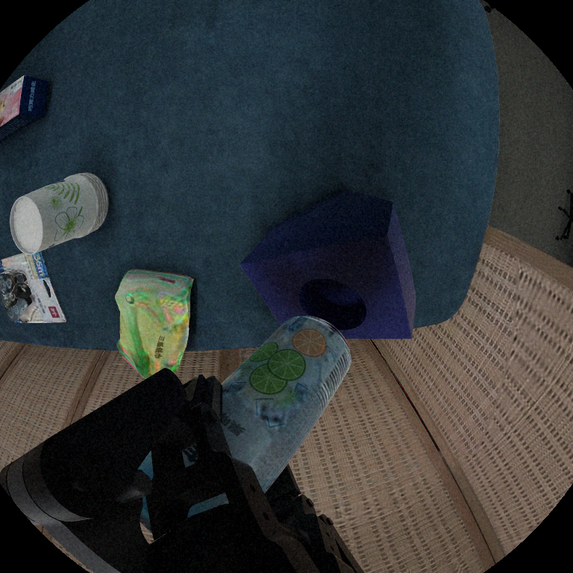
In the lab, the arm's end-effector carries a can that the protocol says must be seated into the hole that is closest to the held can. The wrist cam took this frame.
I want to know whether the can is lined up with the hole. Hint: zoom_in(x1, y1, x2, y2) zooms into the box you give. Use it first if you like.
zoom_in(140, 140, 480, 480)
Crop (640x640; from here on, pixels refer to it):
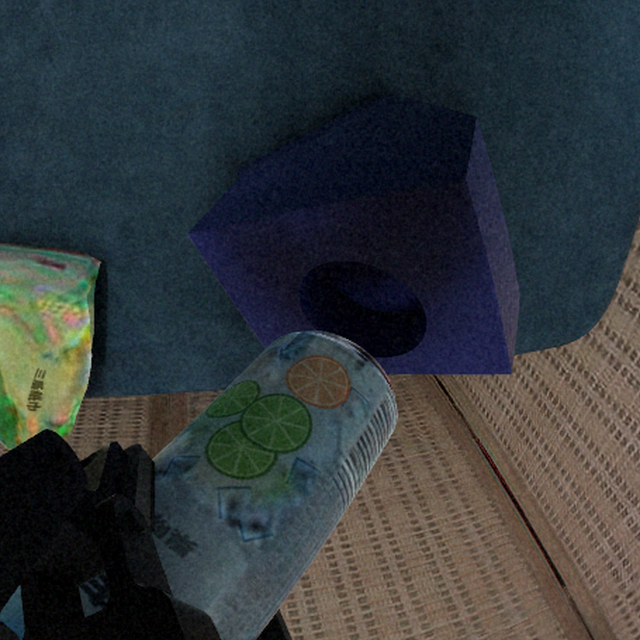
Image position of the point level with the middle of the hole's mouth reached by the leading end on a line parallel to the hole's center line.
[367, 310]
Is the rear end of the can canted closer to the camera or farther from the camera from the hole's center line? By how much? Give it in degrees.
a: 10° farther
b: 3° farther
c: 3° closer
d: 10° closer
d
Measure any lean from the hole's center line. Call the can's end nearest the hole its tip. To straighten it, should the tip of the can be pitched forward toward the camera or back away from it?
The tip should be pitched forward toward the camera.
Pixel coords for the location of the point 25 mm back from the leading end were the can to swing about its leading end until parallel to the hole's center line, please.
[308, 441]
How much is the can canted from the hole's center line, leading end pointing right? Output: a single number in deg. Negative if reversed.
10
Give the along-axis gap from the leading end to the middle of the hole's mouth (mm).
40.0
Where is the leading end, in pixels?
[334, 384]
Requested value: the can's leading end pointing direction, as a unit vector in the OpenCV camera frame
[0.55, -0.46, 0.70]
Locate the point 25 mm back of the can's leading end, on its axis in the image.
[299, 429]
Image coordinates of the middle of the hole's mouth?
[360, 313]
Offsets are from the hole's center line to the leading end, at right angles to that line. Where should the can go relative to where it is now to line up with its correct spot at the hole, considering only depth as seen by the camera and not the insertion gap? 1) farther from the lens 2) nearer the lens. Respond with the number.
1
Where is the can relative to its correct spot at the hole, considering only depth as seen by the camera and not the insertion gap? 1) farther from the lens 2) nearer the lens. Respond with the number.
2
